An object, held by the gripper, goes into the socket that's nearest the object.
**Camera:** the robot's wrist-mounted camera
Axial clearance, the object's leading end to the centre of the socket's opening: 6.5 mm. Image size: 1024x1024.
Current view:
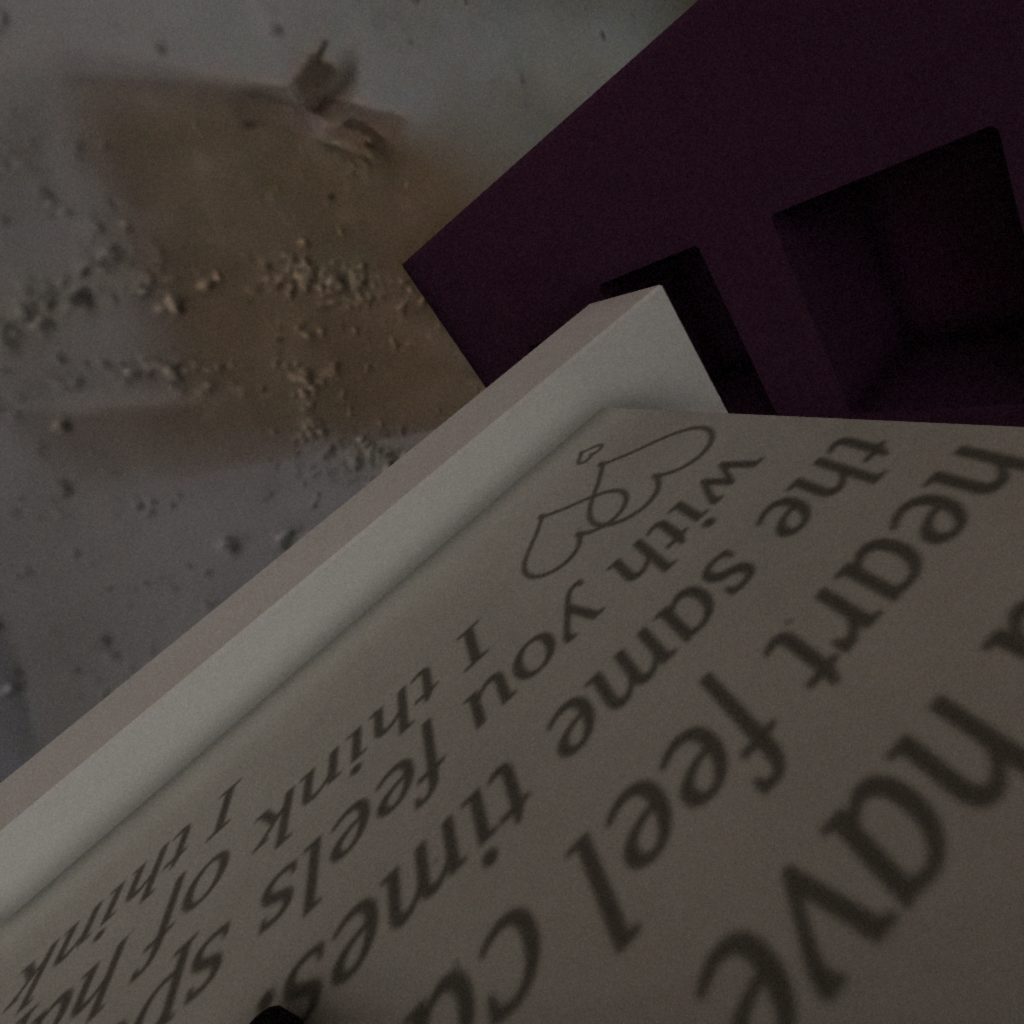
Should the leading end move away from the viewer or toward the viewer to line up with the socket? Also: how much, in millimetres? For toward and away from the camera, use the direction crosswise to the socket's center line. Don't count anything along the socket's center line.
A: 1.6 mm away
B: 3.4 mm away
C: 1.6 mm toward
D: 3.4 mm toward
D
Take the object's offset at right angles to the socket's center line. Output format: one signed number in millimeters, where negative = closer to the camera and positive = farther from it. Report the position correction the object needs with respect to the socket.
-3.4
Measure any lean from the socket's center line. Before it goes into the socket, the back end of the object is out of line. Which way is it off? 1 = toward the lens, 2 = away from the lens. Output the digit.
2
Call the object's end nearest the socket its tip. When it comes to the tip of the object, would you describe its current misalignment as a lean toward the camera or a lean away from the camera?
Toward
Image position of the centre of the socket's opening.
(683, 348)
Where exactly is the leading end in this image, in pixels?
(662, 366)
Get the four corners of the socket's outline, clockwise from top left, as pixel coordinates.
(597, 285), (697, 244), (778, 417), (674, 423)
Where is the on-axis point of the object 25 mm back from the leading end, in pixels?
(599, 421)
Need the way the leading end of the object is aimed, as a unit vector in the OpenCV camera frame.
[0.74, -0.65, 0.17]
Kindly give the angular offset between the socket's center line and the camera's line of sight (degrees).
50
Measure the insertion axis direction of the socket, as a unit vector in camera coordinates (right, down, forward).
[0.69, -0.66, 0.30]
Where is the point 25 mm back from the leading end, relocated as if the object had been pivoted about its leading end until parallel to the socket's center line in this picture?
(606, 420)
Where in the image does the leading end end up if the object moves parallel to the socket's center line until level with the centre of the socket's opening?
(676, 352)
